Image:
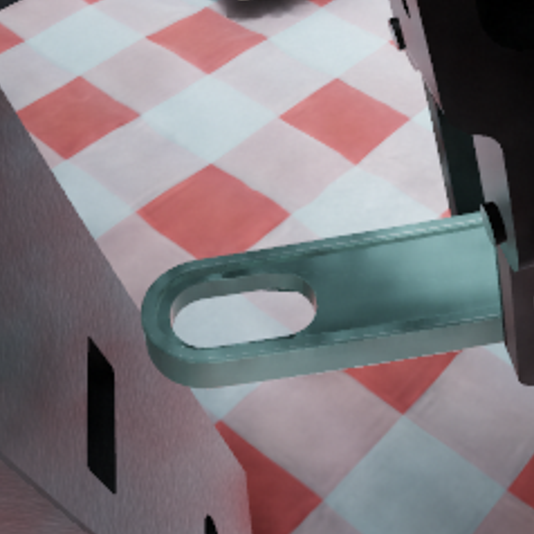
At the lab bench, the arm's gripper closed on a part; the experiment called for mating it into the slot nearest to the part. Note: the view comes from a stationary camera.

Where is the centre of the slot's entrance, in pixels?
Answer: (101, 414)
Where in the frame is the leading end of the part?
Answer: (143, 331)
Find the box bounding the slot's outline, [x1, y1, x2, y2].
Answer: [86, 334, 116, 496]
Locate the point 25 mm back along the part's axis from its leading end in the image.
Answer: (304, 308)
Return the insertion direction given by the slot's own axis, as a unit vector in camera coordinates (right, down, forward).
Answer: [-0.95, 0.25, 0.16]
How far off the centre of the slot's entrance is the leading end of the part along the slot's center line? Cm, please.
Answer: 1.03 cm
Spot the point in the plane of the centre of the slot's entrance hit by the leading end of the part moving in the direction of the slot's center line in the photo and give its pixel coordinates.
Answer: (81, 346)
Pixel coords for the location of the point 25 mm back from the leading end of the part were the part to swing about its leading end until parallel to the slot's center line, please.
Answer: (302, 292)
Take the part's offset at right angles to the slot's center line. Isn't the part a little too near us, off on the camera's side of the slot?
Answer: Yes
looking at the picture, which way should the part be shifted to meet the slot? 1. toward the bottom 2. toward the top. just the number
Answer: 1
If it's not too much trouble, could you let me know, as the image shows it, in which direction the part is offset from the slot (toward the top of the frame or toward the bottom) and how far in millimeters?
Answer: Toward the top of the frame, 11.2 mm
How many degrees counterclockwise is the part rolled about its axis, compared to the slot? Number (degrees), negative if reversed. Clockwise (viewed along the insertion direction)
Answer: -1
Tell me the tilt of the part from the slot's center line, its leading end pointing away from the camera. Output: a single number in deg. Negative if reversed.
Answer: -13
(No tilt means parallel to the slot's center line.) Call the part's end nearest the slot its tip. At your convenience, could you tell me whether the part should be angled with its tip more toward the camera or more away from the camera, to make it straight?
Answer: Away
